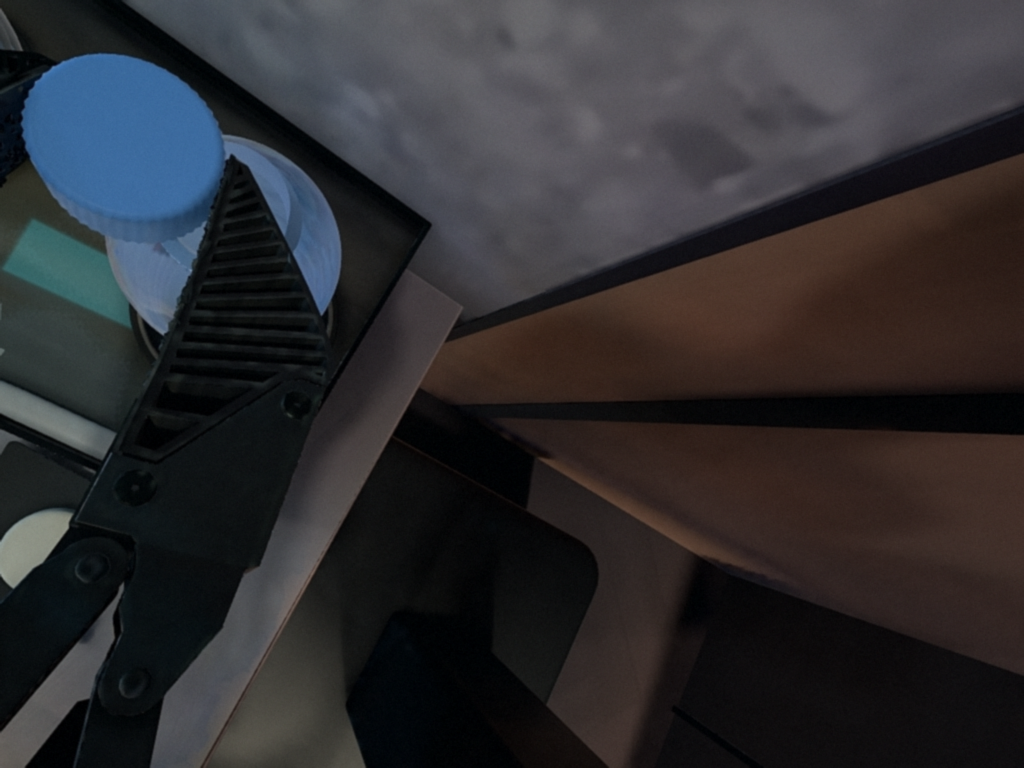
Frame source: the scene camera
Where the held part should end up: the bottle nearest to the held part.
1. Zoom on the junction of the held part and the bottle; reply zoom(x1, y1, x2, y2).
zoom(0, 0, 510, 510)
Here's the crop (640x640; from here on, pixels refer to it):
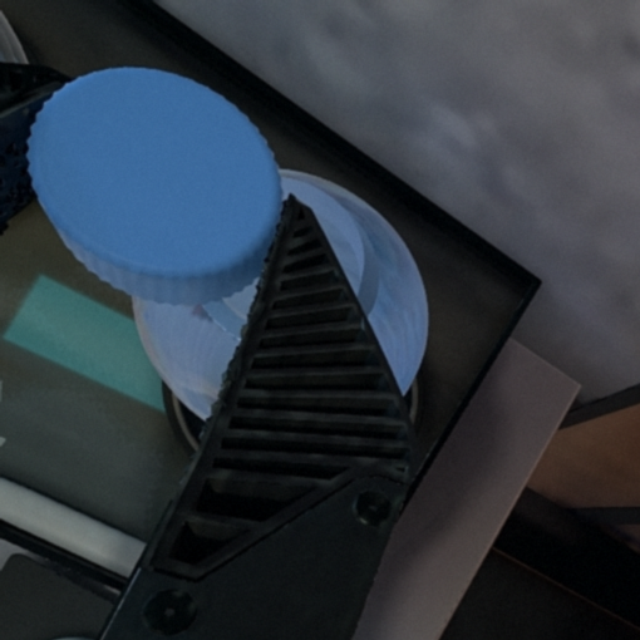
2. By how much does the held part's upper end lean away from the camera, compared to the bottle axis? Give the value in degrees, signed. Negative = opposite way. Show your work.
If it were straight, the held part would be seen about 21° from end-on
It's seen about 22° from end-on
Its upper end leans 22 - 21 = 1° away from the camera, so its bottom points toward the camera
Final answer: 1
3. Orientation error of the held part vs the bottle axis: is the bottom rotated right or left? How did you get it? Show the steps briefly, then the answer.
Bottom at (171, 209)
10 mm back along its center line: (165, 182)
If it were straight, that would be at (159, 183)
The difference has a component of 6.1 px right
At about 8.01 px/mm, that's 6.1 / 8.01 = 0.8 mm
Its upper end leans asin(0.8 / 10) = 5° that way, so its bottom points left
Final answer: left
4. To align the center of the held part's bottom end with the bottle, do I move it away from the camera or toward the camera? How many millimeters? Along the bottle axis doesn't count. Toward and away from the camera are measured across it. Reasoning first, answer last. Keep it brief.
Bottom at (171, 209), bottle at (286, 249)
Gap along the axis ≈ 6.3 mm
Pushed straight on, it lands at (178, 224)
Its miss has a component of 36.1 px away from the camera
Scale that way ≈ 6.13 px/mm
Offset = 36.1 / 6.13 = 5.9 mm
Final answer: toward, 5.9 mm
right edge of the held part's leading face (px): (277, 204)
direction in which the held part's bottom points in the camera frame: [-0.48, 0.07, 0.88]
